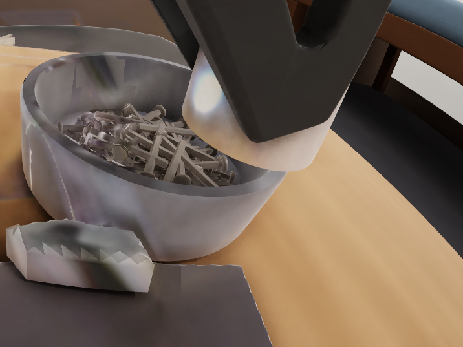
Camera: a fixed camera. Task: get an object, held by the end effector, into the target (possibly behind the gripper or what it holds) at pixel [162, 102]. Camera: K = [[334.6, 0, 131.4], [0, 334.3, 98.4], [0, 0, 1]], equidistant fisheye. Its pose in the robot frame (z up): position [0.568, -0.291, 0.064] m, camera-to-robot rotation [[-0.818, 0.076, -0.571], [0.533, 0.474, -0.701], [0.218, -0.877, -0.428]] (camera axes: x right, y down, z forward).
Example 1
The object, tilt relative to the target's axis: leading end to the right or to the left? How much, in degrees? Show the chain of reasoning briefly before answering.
Leading end at (249, 128)
10 mm back along its center line: (266, 84)
If it were straight, that would be at (267, 84)
The difference has a component of 1.0 px to the left
At about 5.01 px/mm, that's 1.0 / 5.01 = 0.2 mm
Its rear end leans asin(0.2 / 10) = 1° that way, so its leading end points to the right
So: right, 1°
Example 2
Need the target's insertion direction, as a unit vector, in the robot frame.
[0.00, 0.00, -1.00]
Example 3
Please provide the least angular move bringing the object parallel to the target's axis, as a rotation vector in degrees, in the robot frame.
[-1, -1, 0]
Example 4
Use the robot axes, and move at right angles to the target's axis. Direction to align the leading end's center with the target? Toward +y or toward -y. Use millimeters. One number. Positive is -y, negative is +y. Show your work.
Move to the right ≈ -21.6 mm, along [-0.61, 0.79, 0.00]
Move away from the viewer ≈ 21.0 mm, along [-0.79, -0.61, 0.00]
y: -21.6 × 0.79 + 21.0 × -0.61 = -29.9 mm
So: 29.9
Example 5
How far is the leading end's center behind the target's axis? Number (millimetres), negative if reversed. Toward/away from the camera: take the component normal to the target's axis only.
-21.0
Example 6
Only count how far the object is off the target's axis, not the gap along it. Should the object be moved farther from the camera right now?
Yes
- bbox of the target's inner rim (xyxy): [36, 55, 279, 185]
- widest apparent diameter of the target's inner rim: 253 px
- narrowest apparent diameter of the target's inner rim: 114 px
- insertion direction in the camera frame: [-0.22, 0.88, 0.43]
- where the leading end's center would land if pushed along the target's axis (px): (231, 169)
